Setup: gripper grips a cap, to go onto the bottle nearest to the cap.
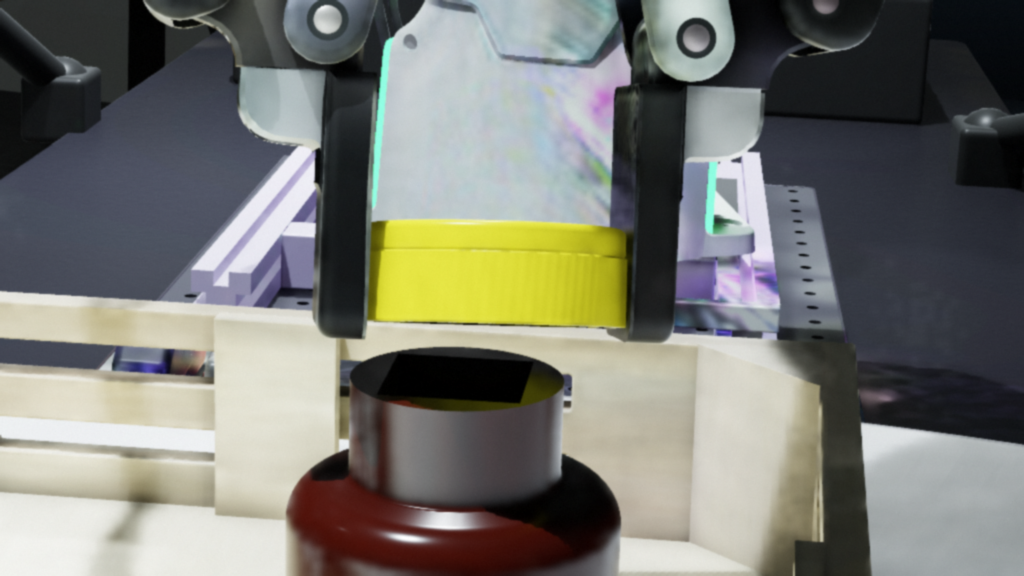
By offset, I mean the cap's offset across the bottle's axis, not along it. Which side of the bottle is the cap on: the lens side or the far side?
the lens side

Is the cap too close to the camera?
Yes.

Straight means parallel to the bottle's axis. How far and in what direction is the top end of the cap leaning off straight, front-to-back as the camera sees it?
16.7° away from the camera

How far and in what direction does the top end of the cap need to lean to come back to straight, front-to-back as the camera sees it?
16.7° toward the camera

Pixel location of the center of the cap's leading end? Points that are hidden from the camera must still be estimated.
[491, 324]

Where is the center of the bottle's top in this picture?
[457, 377]

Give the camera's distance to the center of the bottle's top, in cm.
35.1 cm

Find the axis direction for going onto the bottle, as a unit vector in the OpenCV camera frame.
[-0.03, 0.96, 0.26]

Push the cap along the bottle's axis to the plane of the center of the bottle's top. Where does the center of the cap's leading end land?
[490, 382]
